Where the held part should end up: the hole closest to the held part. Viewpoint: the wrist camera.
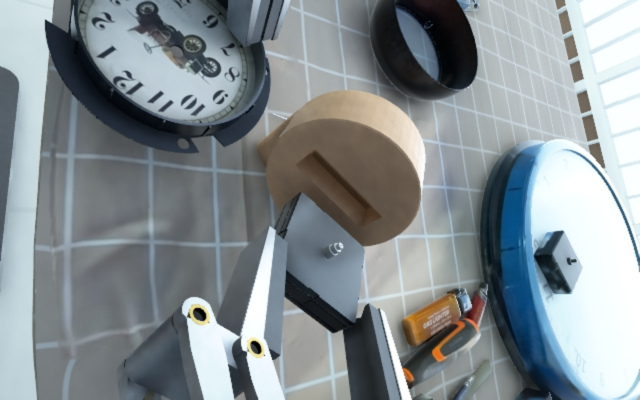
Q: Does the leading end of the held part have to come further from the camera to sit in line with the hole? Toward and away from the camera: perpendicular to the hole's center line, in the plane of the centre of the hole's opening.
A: No
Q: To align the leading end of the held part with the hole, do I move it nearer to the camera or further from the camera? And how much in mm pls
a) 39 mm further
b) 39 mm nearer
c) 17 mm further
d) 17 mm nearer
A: d
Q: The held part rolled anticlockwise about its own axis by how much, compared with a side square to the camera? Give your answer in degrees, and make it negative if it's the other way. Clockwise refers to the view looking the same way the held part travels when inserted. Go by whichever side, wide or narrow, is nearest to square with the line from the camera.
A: -34
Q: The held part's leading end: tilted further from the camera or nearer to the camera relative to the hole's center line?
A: Further
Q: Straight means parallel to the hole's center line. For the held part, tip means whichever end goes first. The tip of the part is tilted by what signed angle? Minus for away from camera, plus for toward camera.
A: -4°
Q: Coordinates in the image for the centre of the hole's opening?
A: (339, 191)
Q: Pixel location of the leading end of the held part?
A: (326, 225)
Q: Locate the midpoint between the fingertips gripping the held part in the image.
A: (316, 278)
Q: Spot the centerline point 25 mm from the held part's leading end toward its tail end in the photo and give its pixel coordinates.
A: (318, 255)
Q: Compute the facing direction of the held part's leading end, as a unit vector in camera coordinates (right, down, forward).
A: [0.19, -0.60, 0.78]
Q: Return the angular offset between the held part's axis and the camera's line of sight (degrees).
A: 42
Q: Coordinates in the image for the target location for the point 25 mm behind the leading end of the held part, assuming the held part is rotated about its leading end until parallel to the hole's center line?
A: (314, 256)
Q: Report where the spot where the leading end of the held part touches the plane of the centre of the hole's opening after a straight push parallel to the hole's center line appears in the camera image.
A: (332, 210)
